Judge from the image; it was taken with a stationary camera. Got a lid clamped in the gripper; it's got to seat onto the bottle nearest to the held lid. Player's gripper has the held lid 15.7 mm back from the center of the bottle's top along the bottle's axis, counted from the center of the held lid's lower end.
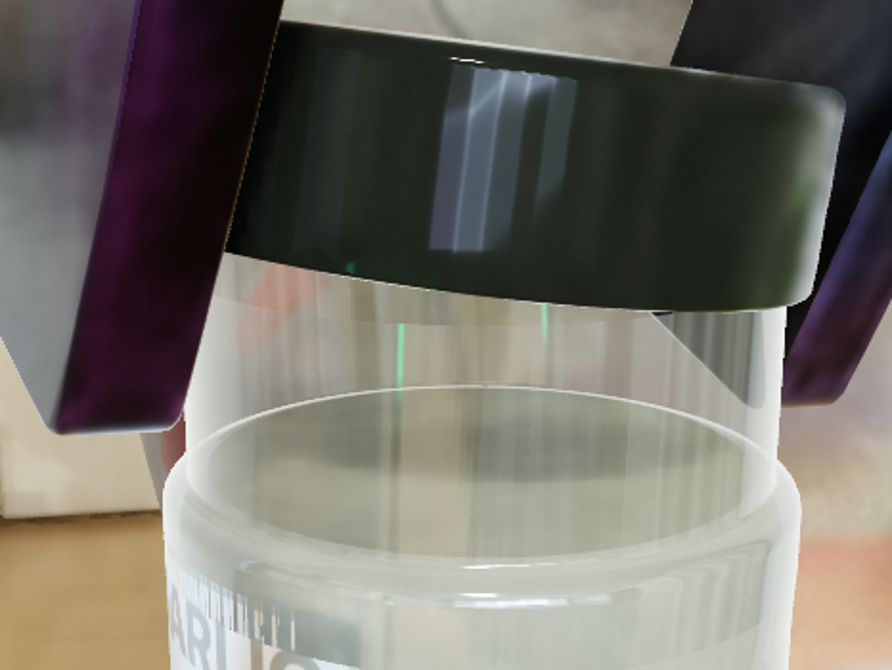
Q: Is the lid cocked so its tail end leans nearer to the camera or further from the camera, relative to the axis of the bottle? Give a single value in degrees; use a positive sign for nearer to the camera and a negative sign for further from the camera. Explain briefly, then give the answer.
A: If it were straight, the lid would be seen about 80° from end-on
It's seen about 83° from end-on
Its tail end leans 83 - 80 = 3° further from the camera, so its bottom points nearer to the camera
Final answer: -3
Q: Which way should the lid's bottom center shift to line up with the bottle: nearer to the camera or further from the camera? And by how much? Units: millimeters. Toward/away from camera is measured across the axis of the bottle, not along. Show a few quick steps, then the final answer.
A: Bottom at (450,238), bottle at (476,458)
Gap along the axis ≈ 15.7 mm
Pushed straight on, it lands at (449,470)
Its miss has a component of 11.7 px nearer to the camera
Scale that way ≈ 4.59 px/mm
Offset = 11.7 / 4.59 = 2.5 mm
Final answer: Further, 2.5 mm
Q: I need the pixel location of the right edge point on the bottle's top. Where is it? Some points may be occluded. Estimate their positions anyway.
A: (795,461)
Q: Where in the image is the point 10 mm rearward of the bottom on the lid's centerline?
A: (472,81)
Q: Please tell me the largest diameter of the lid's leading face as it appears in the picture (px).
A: 718 px
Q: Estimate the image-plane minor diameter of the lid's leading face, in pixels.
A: 92 px
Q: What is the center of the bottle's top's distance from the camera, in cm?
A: 11.0 cm
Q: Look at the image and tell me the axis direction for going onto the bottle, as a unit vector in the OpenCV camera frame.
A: [0.02, 0.96, 0.28]
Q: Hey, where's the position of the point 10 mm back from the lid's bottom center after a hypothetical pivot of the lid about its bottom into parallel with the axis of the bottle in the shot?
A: (451,80)
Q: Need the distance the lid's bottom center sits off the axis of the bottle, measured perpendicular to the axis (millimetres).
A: 3.2 mm
